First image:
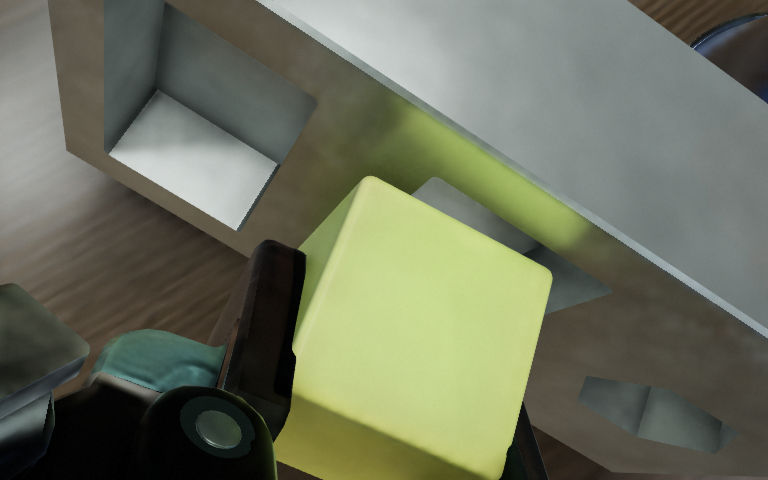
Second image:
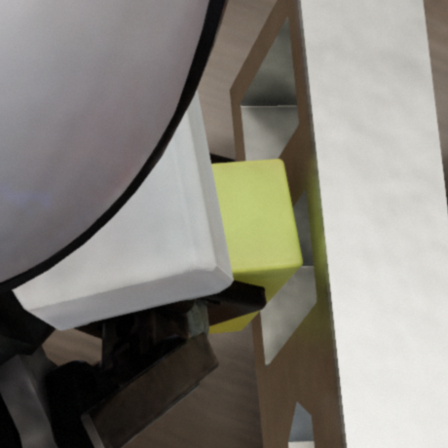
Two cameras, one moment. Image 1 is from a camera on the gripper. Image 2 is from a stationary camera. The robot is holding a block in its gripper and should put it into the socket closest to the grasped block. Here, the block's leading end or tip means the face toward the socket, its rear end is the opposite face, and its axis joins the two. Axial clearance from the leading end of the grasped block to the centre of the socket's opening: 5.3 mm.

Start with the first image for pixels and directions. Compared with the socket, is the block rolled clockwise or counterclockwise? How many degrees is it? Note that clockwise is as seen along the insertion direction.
1° clockwise
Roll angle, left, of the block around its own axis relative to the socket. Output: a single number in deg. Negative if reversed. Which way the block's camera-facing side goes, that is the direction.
-1
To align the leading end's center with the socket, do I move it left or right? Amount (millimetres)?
9 mm right
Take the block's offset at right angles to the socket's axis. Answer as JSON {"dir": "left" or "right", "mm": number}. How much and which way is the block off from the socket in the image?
{"dir": "left", "mm": 9}
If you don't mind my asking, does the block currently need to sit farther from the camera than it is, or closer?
farther
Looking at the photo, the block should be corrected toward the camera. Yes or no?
No
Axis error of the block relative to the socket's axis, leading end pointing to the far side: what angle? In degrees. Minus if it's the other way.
+1
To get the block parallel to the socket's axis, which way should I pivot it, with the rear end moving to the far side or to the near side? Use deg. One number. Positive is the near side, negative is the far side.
-1
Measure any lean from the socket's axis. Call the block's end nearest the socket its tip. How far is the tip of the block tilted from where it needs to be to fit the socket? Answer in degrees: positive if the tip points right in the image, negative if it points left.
-6°
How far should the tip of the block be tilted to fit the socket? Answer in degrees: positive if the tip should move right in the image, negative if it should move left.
+6°
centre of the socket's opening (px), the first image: [435, 283]
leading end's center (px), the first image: [380, 279]
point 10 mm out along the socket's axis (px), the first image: [412, 332]
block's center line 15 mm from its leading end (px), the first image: [349, 361]
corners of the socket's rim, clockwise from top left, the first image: [314, 277], [434, 174], [616, 291], [436, 349]
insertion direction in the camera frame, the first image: [0.42, -0.81, 0.41]
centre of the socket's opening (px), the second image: [285, 281]
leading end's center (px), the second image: [263, 247]
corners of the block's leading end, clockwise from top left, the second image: [284, 157], [305, 265], [244, 331], [225, 230]
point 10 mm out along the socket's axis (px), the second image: [248, 282]
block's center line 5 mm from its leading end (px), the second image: [245, 249]
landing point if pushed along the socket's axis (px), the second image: [282, 247]
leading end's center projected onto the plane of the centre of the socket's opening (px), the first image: [393, 253]
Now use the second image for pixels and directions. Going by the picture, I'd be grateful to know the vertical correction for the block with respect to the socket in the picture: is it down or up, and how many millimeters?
Down, 9 mm
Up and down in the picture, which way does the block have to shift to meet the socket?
Down
